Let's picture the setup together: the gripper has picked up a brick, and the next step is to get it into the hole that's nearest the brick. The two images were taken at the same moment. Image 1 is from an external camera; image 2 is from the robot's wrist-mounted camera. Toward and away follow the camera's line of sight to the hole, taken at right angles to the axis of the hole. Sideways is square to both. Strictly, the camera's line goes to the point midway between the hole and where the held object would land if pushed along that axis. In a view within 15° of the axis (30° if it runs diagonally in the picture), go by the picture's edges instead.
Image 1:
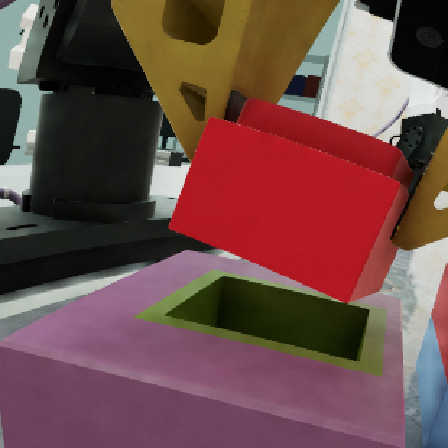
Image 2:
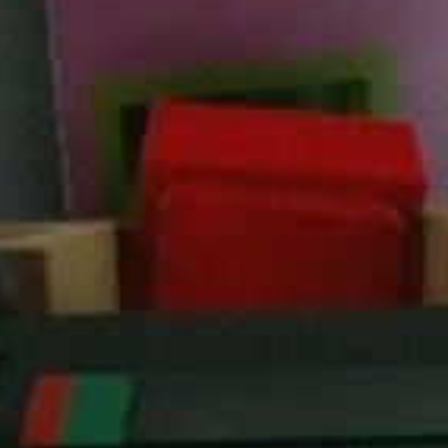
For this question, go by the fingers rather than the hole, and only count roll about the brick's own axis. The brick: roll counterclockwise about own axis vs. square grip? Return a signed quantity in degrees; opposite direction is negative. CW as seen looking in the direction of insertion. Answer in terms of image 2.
-6.0
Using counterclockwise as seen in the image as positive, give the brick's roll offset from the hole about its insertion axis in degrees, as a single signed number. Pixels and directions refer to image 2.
-9.4
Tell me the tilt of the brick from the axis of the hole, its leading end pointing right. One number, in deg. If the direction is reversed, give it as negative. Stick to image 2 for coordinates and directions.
10.9
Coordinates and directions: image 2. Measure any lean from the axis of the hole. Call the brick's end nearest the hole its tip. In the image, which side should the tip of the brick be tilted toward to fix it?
Left
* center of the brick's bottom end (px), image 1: [285, 261]
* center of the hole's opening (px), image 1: [279, 310]
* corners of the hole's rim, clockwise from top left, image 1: [162, 315], [223, 275], [369, 309], [359, 362]
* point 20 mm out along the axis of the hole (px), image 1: [301, 203]
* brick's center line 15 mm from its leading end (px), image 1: [317, 183]
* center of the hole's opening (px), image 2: [255, 212]
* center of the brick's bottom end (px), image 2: [271, 230]
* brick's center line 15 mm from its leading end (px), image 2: [272, 284]
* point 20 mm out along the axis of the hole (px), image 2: [280, 261]
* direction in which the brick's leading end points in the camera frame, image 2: [-0.05, -0.24, 0.97]
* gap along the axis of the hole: 9 mm
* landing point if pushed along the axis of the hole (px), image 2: [260, 209]
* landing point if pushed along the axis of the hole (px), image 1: [275, 310]
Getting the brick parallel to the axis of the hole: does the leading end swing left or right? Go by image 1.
right
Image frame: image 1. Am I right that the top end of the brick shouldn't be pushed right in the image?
Yes
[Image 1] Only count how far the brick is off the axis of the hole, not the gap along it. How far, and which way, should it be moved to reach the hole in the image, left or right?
1 mm right
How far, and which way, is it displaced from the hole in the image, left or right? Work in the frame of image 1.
1 mm left
